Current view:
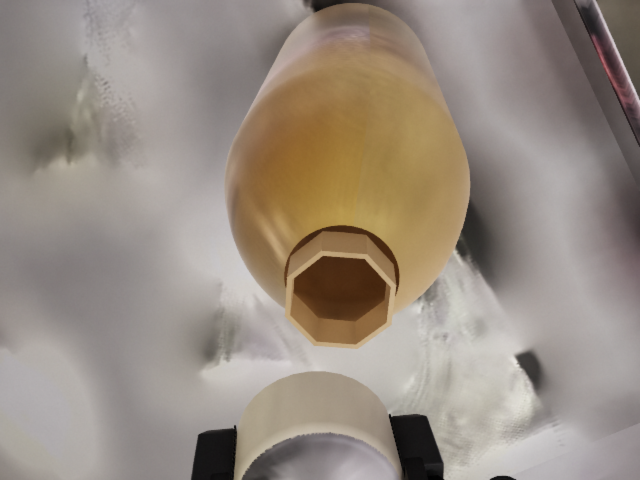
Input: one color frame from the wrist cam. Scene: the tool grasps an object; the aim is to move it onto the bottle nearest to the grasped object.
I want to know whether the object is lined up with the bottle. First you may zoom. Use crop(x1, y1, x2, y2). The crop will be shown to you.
crop(170, 100, 550, 480)
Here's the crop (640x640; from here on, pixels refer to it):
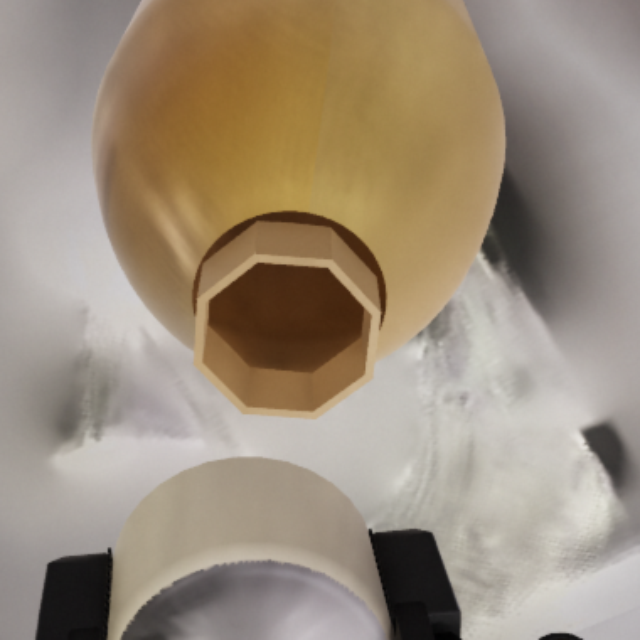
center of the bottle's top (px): (286, 339)
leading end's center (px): (243, 566)
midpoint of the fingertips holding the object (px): (243, 577)
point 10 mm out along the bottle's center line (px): (285, 370)
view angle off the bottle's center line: 28.8 degrees
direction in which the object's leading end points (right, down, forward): [-0.05, -0.34, 0.94]
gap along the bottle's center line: 34.2 mm
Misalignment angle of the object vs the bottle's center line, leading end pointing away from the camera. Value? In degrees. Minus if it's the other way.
+4.5
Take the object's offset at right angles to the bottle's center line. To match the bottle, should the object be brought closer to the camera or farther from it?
Closer
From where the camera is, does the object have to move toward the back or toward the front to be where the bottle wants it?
front
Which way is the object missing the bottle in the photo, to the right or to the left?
It's missing it to the left.
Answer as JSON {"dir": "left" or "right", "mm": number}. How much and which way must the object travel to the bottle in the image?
{"dir": "right", "mm": 4.7}
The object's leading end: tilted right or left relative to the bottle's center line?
left
